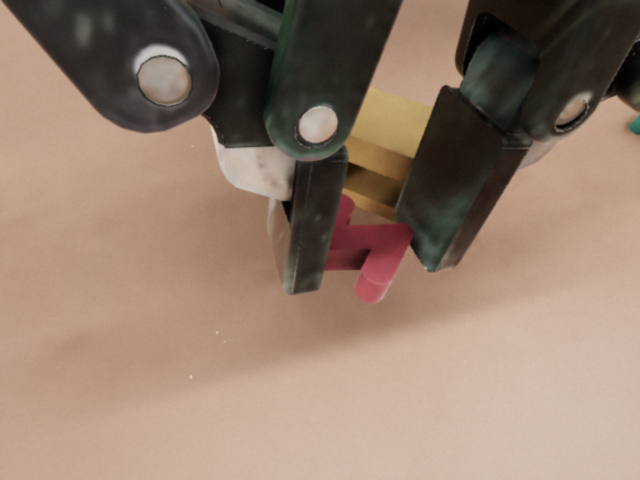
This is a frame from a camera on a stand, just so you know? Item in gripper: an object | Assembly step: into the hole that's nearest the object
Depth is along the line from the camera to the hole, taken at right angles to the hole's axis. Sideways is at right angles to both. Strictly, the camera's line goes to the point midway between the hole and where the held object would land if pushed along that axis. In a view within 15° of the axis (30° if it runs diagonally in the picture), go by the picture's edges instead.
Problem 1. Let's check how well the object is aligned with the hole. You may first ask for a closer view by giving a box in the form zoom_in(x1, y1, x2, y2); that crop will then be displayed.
zoom_in(290, 110, 500, 320)
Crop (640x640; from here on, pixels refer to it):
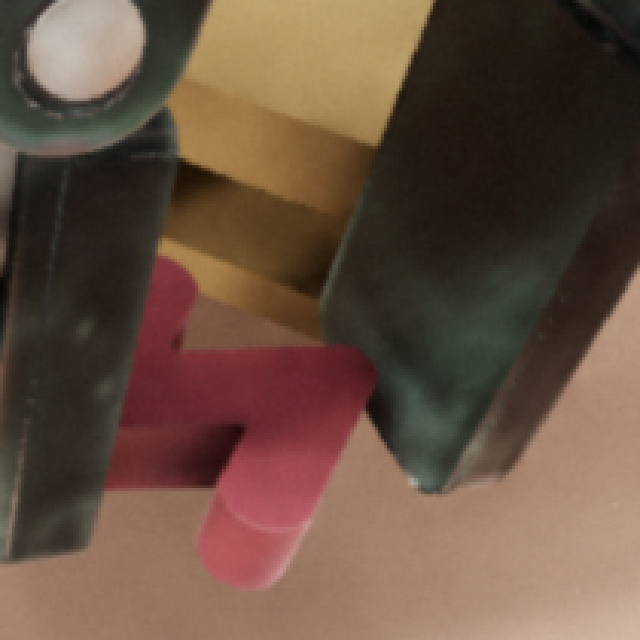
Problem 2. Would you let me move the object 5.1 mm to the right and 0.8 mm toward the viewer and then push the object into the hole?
Not yet. That move goes the wrong way. Swing the object's rear end 2 degrees to the left and 2 degrees toward the viewer, pivoting on its leading end. Roll it 4 degrees anticlockwise, as seen from its rear end. Shift the object 5.1 mm to the left and 0.8 mm toward the viewer. Then guide it straight in.
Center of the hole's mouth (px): [247, 228]
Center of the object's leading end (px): [246, 330]
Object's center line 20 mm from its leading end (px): [154, 485]
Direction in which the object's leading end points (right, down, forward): [0.44, -0.64, 0.64]
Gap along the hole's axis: 11.0 mm
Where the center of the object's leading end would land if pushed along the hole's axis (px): [288, 265]
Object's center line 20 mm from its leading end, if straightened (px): [150, 475]
